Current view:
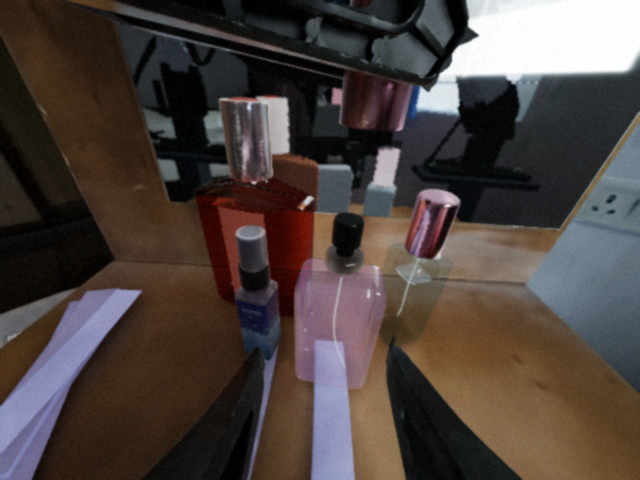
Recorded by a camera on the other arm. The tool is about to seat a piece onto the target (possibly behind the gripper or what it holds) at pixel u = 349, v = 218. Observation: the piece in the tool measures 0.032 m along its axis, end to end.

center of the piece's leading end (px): [370, 125]
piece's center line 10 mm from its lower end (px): [376, 86]
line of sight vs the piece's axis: 83°
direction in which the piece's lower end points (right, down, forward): [-0.06, 0.83, 0.55]
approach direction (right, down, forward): [-0.06, 0.85, 0.53]
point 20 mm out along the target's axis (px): [356, 162]
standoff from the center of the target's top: 30.9 mm
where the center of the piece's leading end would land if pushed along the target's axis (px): [356, 217]
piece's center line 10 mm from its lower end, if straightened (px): [376, 86]
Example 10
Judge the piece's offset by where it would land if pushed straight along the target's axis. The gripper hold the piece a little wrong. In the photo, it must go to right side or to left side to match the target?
Left side
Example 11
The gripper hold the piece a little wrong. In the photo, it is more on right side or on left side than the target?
Right side
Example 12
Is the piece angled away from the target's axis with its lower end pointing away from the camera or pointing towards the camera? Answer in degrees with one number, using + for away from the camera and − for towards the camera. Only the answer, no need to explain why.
1
